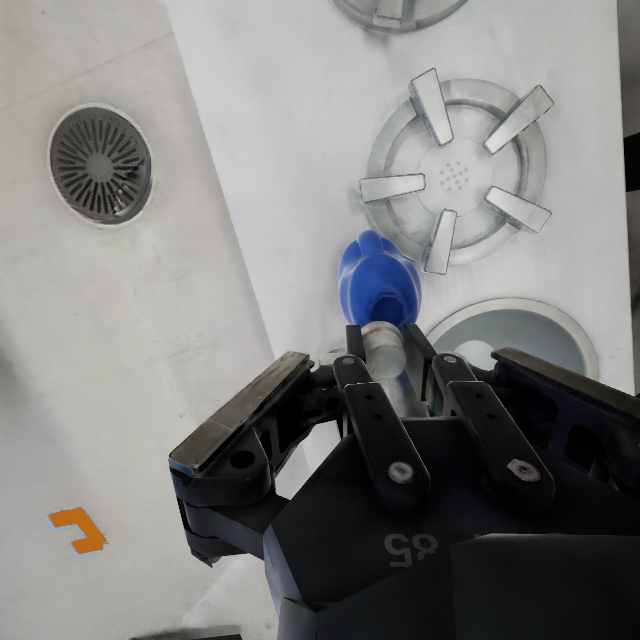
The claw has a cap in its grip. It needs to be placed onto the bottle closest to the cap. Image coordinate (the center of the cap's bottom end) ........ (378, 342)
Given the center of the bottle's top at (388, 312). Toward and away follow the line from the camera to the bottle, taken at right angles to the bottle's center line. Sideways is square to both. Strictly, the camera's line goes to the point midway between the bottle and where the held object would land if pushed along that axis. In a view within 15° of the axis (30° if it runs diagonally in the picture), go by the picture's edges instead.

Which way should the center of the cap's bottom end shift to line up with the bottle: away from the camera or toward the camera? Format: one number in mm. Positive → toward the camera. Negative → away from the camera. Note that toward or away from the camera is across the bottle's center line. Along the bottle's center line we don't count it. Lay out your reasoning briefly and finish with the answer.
Leading end at (378, 342), bottle at (388, 312)
Gap along the axis ≈ 3.4 mm
Pushed straight on, it lands at (378, 340)
Its miss has a component of 22.9 px away from the camera
Scale that way ≈ 1.8 px/mm
Offset = 22.9 / 1.8 = 12.7 mm
So: 12.7
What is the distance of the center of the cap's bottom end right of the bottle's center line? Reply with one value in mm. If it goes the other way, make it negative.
-10.5
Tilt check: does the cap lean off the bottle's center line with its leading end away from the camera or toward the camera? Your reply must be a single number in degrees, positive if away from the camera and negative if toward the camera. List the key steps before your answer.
If it were straight, the cap would be seen about 19° from end-on
It's seen about 25° from end-on
Its back end leans 25 - 19 = 6° away from the camera, so its leading end points toward the camera
So: -6
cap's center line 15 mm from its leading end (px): (382, 354)
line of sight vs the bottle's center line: 15°
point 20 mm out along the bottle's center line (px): (393, 321)
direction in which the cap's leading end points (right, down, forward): [0.02, -0.34, 0.94]
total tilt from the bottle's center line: 6°
